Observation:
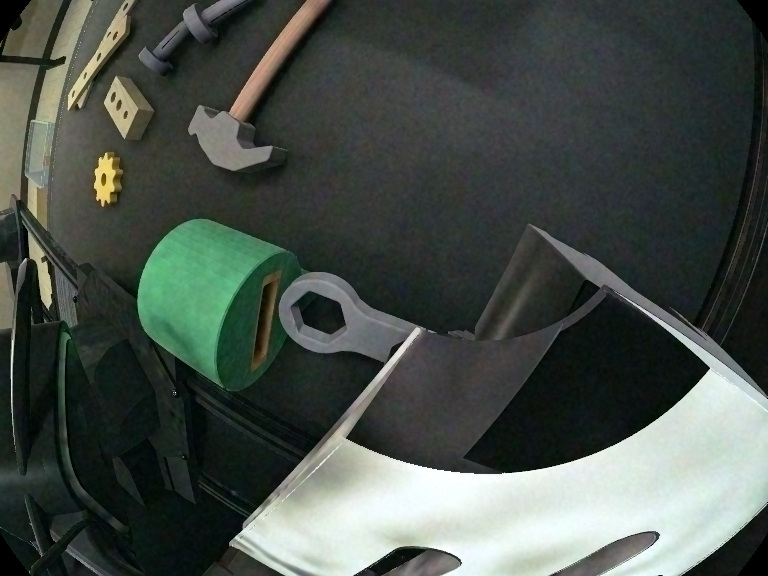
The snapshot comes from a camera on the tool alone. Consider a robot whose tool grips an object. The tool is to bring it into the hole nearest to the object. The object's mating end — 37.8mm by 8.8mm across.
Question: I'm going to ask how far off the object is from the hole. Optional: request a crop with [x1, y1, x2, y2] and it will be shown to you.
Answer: [200, 150, 440, 390]
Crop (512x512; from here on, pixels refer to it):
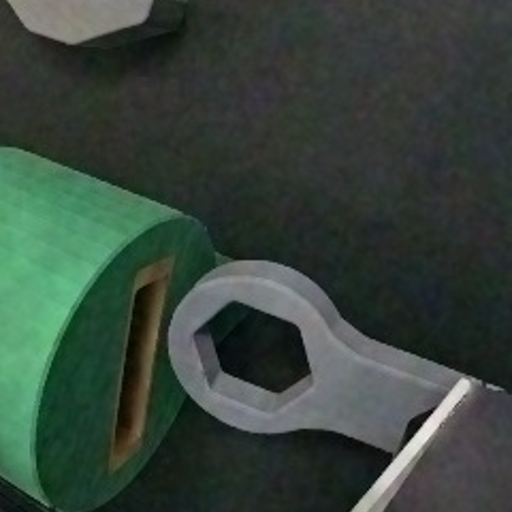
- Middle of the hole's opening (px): (137, 370)
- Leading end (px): (175, 319)
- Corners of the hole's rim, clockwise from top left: (136, 289), (169, 274), (141, 436), (112, 460)
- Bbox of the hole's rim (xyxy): [112, 274, 169, 460]
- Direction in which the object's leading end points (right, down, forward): [-0.94, -0.35, -0.04]
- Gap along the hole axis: 1.7 mm
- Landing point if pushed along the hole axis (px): (169, 316)
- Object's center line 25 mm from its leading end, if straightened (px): (279, 365)

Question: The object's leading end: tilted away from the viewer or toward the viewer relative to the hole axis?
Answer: Toward

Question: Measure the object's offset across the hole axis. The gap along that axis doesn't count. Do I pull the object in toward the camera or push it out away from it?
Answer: Pull it in toward the camera, 3.2 mm.

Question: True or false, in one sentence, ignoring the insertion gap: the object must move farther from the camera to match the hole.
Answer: False, it must not move farther from the camera.

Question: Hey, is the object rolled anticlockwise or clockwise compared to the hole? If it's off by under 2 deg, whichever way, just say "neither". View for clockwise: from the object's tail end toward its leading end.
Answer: Anticlockwise

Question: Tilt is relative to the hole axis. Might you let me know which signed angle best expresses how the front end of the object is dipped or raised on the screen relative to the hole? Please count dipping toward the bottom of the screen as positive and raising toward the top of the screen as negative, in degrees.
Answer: +2.8°

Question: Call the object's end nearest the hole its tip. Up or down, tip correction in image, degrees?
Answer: Up 2.8°
